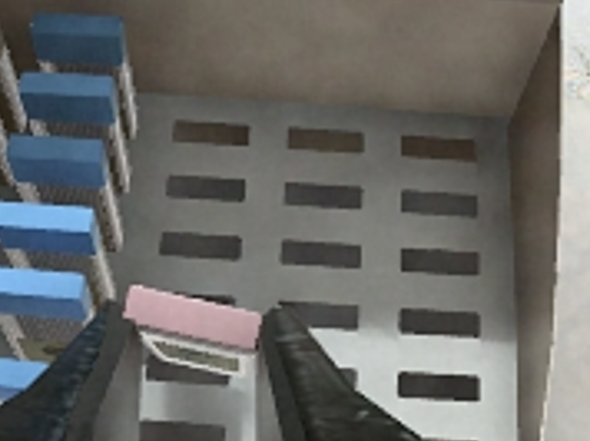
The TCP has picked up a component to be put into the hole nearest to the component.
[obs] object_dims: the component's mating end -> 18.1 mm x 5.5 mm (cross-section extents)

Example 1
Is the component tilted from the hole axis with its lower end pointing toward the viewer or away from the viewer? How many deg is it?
13 deg away
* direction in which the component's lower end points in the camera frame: [0.06, 0.22, 0.97]
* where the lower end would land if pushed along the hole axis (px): (208, 368)
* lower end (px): (207, 356)
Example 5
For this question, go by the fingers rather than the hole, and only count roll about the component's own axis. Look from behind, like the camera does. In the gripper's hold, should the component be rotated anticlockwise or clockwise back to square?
It should be rotated anticlockwise by 12 degrees.
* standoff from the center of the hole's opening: 8 mm
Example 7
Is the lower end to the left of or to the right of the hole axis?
right
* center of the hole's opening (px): (188, 370)
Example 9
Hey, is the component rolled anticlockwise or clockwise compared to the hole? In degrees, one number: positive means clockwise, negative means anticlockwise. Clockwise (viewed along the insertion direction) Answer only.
8
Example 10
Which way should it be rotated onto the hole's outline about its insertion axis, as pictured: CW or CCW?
CCW
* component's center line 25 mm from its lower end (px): (203, 346)
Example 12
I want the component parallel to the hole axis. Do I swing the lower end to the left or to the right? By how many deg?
2 deg left
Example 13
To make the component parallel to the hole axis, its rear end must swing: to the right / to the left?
right
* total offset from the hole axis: 4 mm
